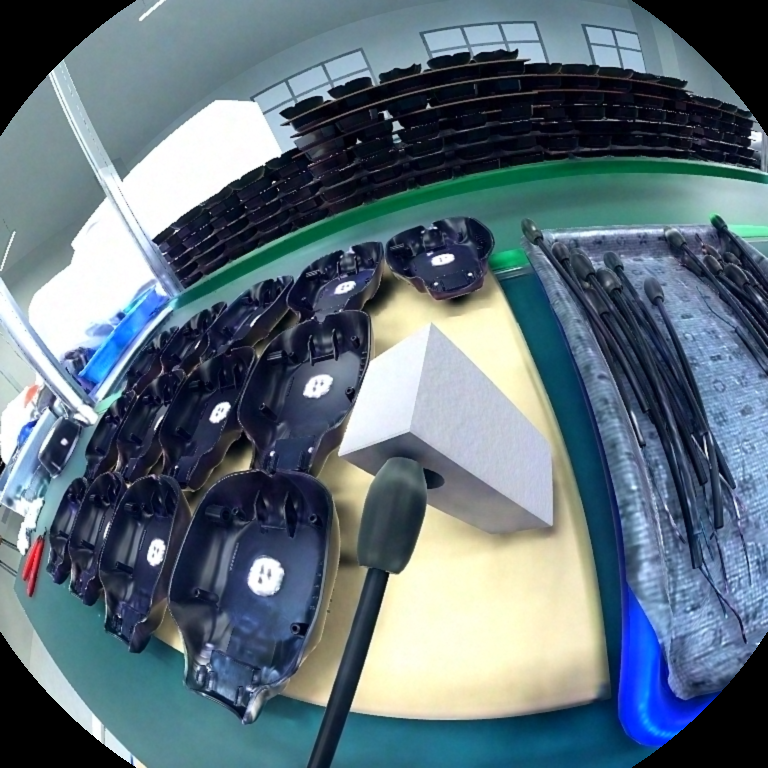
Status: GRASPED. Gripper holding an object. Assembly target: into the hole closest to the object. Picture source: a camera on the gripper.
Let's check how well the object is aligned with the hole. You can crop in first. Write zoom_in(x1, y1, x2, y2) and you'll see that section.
zoom_in(240, 330, 560, 650)
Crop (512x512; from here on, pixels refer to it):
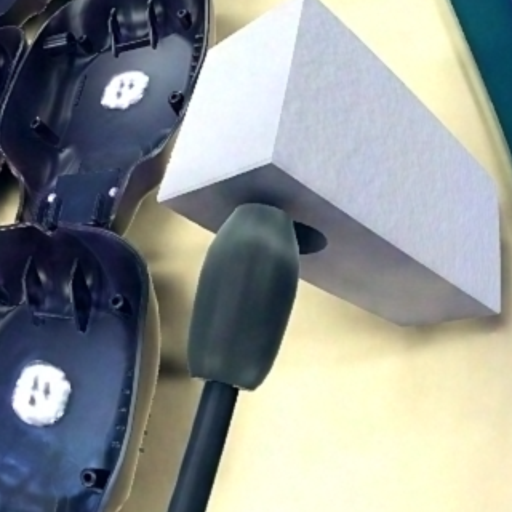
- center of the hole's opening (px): (284, 237)
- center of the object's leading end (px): (263, 216)
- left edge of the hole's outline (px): (240, 229)
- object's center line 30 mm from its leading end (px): (218, 405)
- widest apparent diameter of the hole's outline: 87 px
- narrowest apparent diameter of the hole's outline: 33 px
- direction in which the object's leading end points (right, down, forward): [0.23, -0.77, 0.60]
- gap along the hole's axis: 1.7 mm
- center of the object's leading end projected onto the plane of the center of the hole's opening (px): (265, 207)
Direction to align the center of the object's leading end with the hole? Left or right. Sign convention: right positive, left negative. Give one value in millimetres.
+4.0
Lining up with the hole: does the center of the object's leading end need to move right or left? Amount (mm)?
right, 4.0 mm
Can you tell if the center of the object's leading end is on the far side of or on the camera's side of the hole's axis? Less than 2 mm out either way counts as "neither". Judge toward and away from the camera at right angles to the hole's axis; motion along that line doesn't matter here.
camera's side
